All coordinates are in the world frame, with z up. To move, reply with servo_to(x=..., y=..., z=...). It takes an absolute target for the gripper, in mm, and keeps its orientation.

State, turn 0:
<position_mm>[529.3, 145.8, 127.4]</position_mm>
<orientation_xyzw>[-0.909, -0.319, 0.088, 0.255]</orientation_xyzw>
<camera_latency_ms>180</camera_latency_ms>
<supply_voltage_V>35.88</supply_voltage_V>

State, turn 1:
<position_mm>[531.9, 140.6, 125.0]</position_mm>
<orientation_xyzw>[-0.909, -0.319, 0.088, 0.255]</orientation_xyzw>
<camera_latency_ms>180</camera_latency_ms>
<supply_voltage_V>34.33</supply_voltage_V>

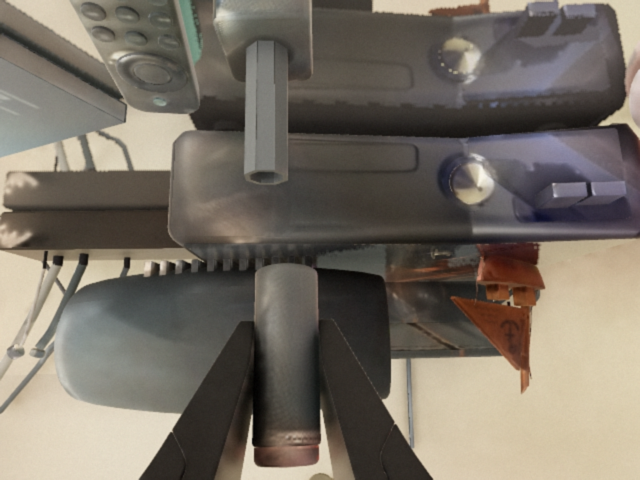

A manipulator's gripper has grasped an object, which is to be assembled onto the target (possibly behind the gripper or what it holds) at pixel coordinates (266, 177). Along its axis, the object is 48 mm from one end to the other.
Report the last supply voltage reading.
34.33 V
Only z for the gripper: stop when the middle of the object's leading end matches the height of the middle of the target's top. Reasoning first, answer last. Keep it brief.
Now at [531.9, 140.6, 125.0]
Move by [0.0, 0.0, -27.4]
x: 531.9 + 0.0 = 531.9
y: 140.6 + 0.0 = 140.6
z: 125.0 - 27.4 = 97.6
So: servo_to(x=531.9, y=140.6, z=97.6)
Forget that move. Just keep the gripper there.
servo_to(x=531.9, y=140.6, z=125.0)
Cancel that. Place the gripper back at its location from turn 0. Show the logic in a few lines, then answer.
Now at [531.9, 140.6, 125.0]
Move by [-2.6, 5.2, 2.4]
x: 531.9 - 2.6 = 529.3
y: 140.6 + 5.2 = 145.8
z: 125.0 + 2.4 = 127.4
So: servo_to(x=529.3, y=145.8, z=127.4)
